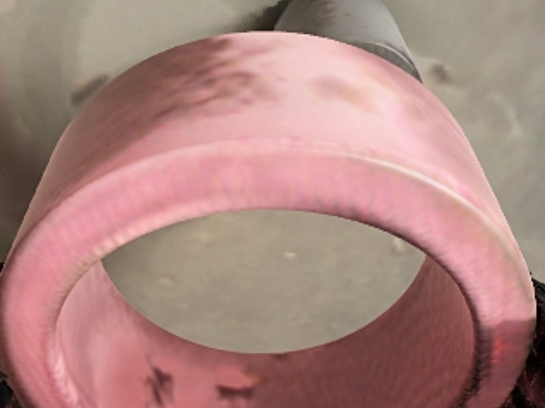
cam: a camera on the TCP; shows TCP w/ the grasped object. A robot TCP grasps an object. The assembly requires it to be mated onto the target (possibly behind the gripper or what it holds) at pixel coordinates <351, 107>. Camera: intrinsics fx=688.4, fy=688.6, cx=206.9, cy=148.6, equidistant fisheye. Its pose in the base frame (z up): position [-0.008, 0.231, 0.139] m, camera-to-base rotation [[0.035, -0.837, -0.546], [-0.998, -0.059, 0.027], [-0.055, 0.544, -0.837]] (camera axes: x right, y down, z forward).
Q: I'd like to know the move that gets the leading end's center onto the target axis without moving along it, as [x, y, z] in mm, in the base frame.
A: [9.8, -15.8, 0.0]
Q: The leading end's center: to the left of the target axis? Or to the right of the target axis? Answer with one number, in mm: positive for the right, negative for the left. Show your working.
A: Leading end at (262, 237), target at (351, 107)
Gap along the axis ≈ 26.1 mm
Pushed straight on, it lands at (261, 147)
Its miss has a component of 94.8 px to the left
Scale that way ≈ 5.39 px/mm
Offset = 94.8 / 5.39 = 17.6 mm
=> -17.6
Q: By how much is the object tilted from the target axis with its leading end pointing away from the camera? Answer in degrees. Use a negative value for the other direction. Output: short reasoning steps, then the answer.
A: If it were straight, the object would be seen about 40° from end-on
It's seen about 39° from end-on
Its tail end leans 40 - 39 = 1° nearer to the camera, so its leading end points further from the camera
=> +1
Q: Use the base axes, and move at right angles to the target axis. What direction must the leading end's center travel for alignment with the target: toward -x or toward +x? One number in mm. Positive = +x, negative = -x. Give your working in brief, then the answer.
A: Move to the right ≈ 17.6 mm, along [0.22, -0.98, 0.00]
Move further from the camera ≈ -6.2 mm, along [-0.98, -0.22, 0.00]
x: 17.6 × 0.22 + -6.2 × -0.98 = 9.9 mm
=> +9.9
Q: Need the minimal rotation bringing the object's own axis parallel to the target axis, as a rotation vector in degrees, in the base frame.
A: [0, -1, 0]
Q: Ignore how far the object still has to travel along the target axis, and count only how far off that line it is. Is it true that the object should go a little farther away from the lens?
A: No
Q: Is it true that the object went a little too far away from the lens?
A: Yes
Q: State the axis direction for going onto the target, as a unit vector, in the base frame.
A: [0.00, 0.00, -1.00]
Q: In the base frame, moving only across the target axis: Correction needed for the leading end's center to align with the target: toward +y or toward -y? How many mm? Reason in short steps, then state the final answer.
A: Move to the right ≈ 17.6 mm, along [0.22, -0.98, 0.00]
Move further from the camera ≈ -6.2 mm, along [-0.98, -0.22, 0.00]
y: 17.6 × -0.98 + -6.2 × -0.22 = -15.9 mm
=> 15.9 mm -y
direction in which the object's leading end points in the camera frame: [0.06, -0.53, 0.85]
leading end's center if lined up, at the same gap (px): (372, 193)
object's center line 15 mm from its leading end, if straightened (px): (263, 306)
